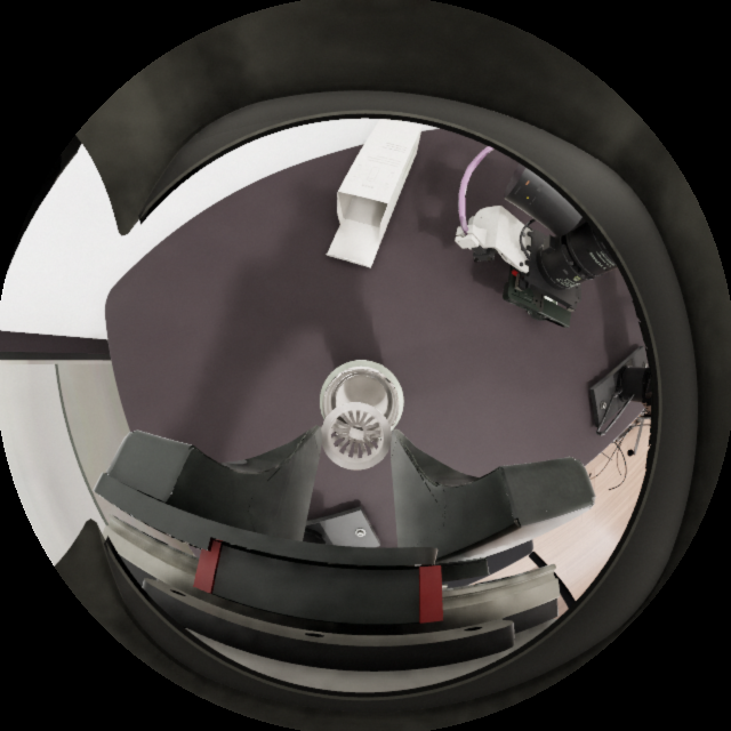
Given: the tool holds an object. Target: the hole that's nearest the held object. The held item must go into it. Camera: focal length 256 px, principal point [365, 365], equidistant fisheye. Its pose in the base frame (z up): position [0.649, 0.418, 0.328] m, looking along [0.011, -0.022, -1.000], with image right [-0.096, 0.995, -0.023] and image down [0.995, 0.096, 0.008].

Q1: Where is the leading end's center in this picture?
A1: [357, 430]
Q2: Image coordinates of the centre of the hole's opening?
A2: [360, 406]
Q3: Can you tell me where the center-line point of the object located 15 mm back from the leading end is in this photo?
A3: [355, 436]
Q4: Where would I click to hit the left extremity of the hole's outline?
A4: [323, 406]
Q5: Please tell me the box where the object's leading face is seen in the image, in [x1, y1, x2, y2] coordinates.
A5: [333, 407, 380, 452]
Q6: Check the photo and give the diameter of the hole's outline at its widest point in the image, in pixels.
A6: 73 px
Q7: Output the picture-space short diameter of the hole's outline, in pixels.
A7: 71 px
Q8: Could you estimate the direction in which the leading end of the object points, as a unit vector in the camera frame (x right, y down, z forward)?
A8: [0.02, 0.00, 1.00]
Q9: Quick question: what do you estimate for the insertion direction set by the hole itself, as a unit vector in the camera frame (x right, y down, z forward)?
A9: [0.02, -0.01, 1.00]
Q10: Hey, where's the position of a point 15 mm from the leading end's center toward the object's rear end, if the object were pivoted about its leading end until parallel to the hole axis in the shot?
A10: [355, 437]
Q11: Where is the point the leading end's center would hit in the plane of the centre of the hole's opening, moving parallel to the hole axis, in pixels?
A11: [357, 430]
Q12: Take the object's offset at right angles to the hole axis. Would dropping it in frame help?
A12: No
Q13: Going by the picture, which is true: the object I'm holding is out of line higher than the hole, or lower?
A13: lower
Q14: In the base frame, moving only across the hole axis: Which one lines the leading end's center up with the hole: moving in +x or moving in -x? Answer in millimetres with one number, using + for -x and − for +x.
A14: +16
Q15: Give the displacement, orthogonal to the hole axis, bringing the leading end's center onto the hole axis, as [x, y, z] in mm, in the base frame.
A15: [-16.2, 0.6, 0.0]
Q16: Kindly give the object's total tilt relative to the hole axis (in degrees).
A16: 1°
